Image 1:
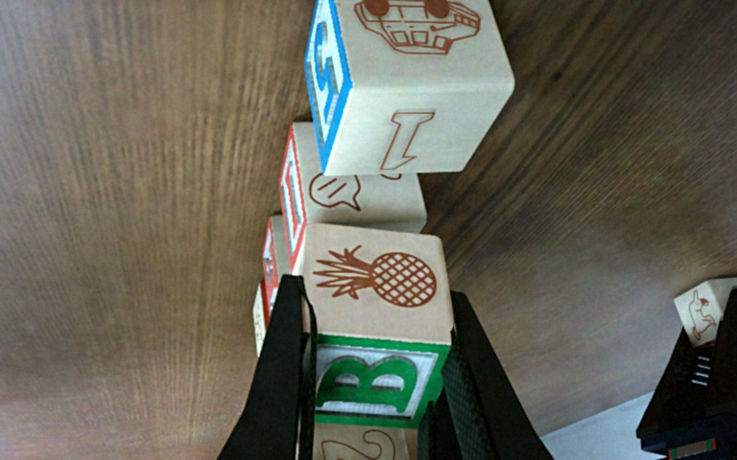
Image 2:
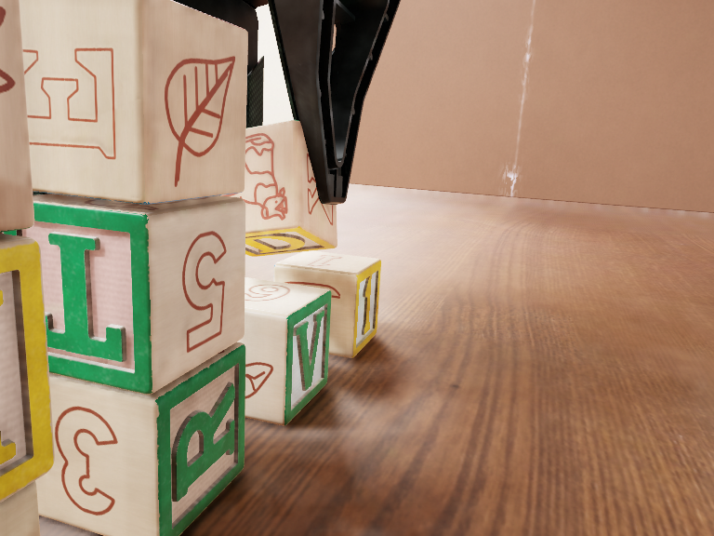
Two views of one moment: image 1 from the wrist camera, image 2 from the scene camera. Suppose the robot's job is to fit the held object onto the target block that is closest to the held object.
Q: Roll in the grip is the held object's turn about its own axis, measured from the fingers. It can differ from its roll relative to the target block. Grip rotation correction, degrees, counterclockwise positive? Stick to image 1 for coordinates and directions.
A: -3°

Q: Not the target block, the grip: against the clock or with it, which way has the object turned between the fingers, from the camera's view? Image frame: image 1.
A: against

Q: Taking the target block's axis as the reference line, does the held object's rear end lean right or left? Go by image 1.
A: Left

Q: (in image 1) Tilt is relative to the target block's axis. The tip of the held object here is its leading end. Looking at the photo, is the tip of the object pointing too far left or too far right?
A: It's pointing too far right.

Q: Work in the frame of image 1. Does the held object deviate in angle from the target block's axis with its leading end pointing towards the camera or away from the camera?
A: Away

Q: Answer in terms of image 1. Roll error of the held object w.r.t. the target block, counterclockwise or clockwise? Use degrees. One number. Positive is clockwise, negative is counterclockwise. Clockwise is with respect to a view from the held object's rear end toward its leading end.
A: -1

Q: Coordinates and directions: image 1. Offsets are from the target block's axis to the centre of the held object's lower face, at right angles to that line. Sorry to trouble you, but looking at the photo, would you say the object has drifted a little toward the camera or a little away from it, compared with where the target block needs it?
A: toward

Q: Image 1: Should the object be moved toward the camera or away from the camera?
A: away from the camera
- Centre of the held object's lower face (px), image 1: [363, 275]
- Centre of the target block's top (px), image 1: [356, 250]
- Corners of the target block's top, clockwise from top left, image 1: [306, 226], [429, 220], [397, 270], [290, 278]
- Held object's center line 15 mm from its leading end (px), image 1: [365, 326]
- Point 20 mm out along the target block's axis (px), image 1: [370, 325]
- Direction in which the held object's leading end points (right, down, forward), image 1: [-0.03, -0.68, 0.74]
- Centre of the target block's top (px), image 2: [262, 293]
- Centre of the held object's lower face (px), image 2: [273, 243]
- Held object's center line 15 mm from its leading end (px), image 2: [273, 194]
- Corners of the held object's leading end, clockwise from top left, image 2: [199, 238], [301, 226], [339, 248], [252, 257]
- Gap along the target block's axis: 11.6 mm
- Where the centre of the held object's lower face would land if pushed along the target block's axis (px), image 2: [272, 282]
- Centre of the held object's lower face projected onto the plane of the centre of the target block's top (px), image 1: [355, 230]

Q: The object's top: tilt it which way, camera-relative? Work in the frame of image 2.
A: Toward the camera.

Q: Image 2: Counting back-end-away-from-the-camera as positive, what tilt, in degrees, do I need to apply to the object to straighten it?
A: -23 degrees
